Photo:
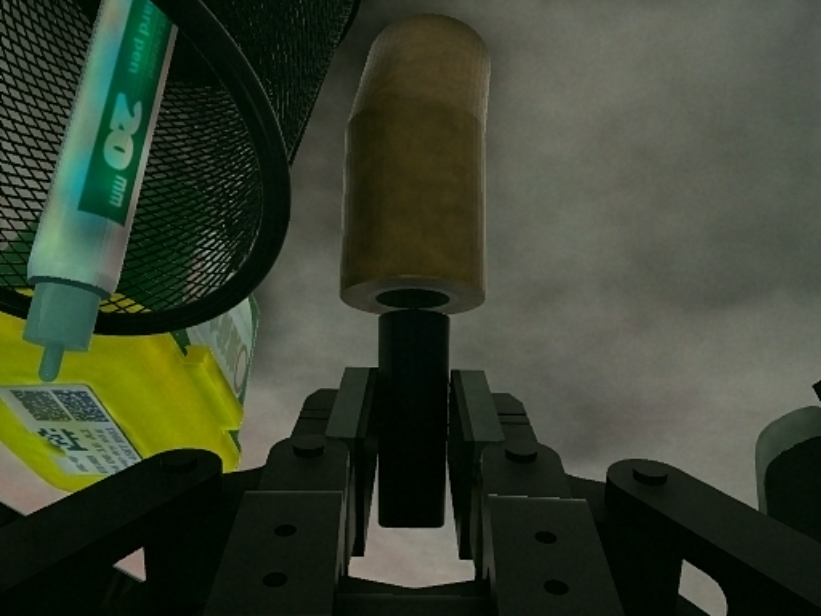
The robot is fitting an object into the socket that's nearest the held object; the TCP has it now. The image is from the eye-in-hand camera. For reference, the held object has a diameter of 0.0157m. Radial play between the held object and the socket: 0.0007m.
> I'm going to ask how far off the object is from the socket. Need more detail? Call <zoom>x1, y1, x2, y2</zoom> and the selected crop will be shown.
<zoom>170, 166, 620, 616</zoom>
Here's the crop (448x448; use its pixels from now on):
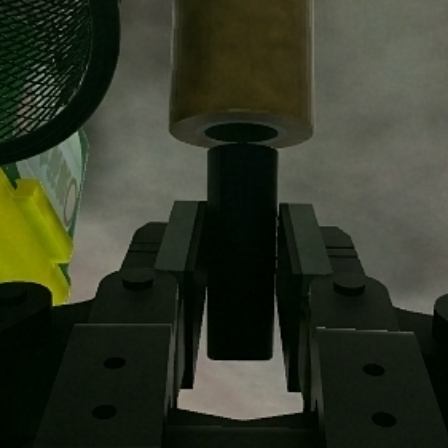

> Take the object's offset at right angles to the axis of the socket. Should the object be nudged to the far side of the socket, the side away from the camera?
Yes

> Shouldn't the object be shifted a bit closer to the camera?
No

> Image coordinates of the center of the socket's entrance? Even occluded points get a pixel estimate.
[241, 133]

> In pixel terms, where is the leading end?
[242, 152]

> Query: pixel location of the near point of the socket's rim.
[241, 122]

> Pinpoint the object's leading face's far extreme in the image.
[242, 160]

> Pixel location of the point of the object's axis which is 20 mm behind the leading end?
[241, 244]

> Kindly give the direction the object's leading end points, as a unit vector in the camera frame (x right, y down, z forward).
[0.02, -0.97, 0.26]

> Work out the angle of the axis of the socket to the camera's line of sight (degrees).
74

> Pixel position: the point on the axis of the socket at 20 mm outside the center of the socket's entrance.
[240, 218]

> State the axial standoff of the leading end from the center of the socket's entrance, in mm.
7.0

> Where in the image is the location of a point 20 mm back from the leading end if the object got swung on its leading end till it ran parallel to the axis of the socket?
[241, 244]

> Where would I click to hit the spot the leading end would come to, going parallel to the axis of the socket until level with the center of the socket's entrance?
[243, 121]
